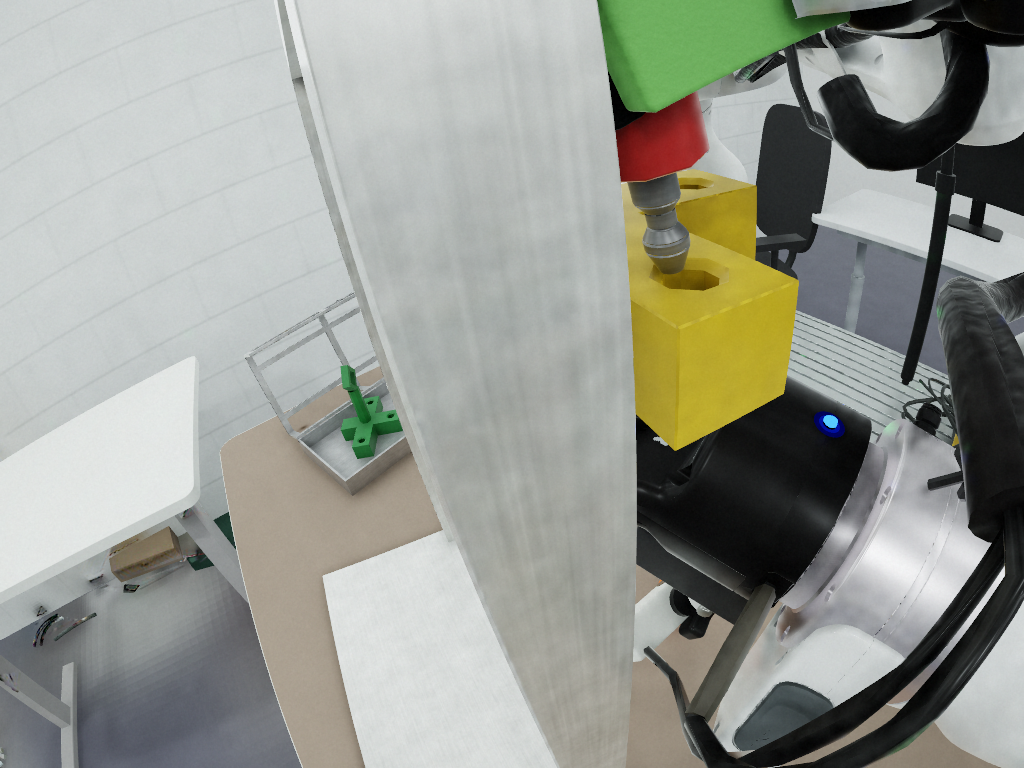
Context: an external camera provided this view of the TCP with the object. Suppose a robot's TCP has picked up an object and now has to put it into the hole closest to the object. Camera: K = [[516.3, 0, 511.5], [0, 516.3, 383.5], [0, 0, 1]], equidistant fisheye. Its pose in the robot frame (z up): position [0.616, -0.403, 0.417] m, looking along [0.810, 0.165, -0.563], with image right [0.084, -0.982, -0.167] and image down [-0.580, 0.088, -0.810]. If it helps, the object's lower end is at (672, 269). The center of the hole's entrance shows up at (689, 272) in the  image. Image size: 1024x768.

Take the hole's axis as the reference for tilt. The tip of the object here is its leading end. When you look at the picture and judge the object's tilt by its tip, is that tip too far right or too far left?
The tip is too far right.

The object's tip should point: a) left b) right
a

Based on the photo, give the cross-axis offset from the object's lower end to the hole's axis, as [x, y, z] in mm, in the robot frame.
[0.2, -2.8, 0.0]

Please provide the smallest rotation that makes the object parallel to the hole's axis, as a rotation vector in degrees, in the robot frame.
[9, 4, 0]

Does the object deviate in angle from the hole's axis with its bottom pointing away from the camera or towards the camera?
Away

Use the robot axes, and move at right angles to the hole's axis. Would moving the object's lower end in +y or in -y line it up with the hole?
-y

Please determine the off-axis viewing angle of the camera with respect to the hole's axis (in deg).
66°

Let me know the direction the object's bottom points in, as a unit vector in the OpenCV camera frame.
[0.33, 0.75, 0.58]

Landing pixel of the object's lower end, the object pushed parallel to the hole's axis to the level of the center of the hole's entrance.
(672, 274)
